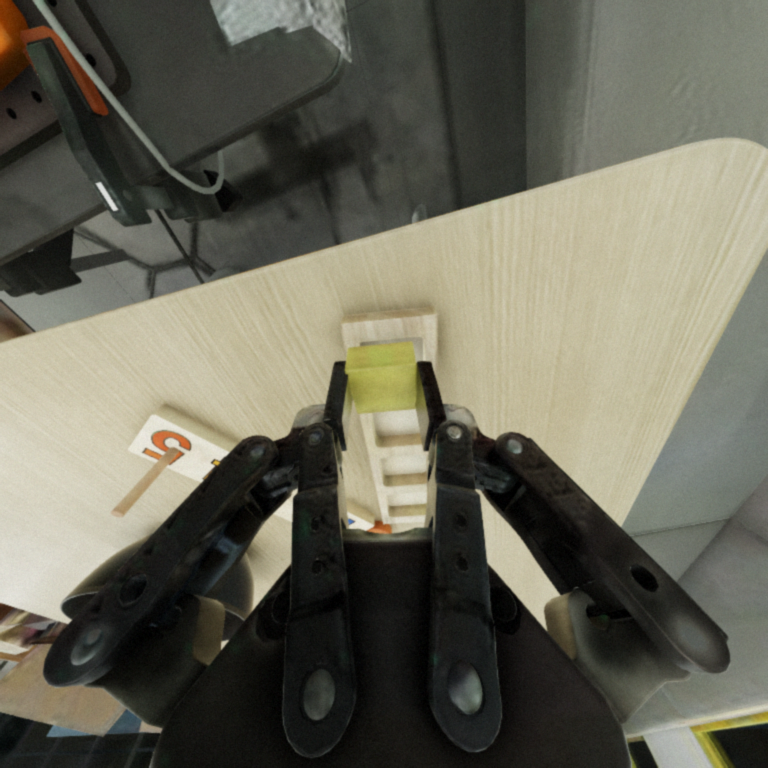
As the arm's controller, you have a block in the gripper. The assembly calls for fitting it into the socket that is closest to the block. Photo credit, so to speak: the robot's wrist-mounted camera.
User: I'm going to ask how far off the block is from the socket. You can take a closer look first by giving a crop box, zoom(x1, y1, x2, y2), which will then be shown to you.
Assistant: zoom(290, 230, 490, 430)
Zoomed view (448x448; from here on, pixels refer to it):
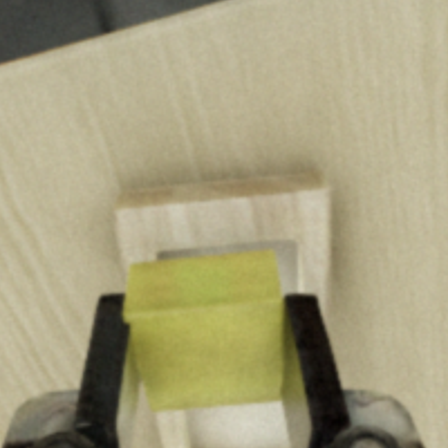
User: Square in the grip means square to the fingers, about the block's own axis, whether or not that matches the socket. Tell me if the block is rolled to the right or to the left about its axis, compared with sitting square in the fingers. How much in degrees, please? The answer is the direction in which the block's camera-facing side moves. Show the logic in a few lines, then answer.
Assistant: Across its leading end, its midline runs from [142, 314] to [277, 301]
Square in the fingers, that would run from [141, 308] to [277, 307]
So it's rolled about 7° to the left
So: 7° left
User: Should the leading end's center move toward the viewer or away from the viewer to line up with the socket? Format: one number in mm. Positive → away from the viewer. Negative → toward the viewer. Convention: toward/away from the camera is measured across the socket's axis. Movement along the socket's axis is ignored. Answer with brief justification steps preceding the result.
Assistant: Leading end at [209, 308], socket at [231, 309]
Gap along the axis ≈ 21.8 mm
Pushed straight in, it lands at [208, 264]
Its miss has a component of 46.1 px toward the viewer
Scale that way ≈ 3.29 px/mm
Offset = 46.1 / 3.29 = 14.0 mm
So: 14.0
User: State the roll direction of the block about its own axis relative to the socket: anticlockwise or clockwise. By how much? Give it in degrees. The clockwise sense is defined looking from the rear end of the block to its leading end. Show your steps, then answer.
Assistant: Across its leading end, its midline runs from [142, 314] to [277, 301]
Matched to the socket, that would run from [141, 313] to [277, 302]
So it's rolled about 1° anticlockwise
So: 1° anticlockwise
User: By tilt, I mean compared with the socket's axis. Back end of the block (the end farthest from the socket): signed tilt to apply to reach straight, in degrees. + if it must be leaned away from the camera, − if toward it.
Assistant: -10°
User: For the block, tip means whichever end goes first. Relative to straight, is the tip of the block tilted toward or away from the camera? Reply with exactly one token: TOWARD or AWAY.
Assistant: TOWARD
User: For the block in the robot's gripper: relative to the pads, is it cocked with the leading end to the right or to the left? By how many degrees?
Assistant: 0°
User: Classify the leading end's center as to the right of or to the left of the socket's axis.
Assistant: left
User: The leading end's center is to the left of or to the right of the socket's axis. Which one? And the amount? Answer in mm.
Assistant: 5.5 mm left
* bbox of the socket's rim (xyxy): [148, 237, 305, 372]
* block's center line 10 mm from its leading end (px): [209, 338]
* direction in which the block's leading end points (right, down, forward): [-0.02, -0.71, 0.71]
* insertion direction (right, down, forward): [-0.01, -0.57, 0.82]
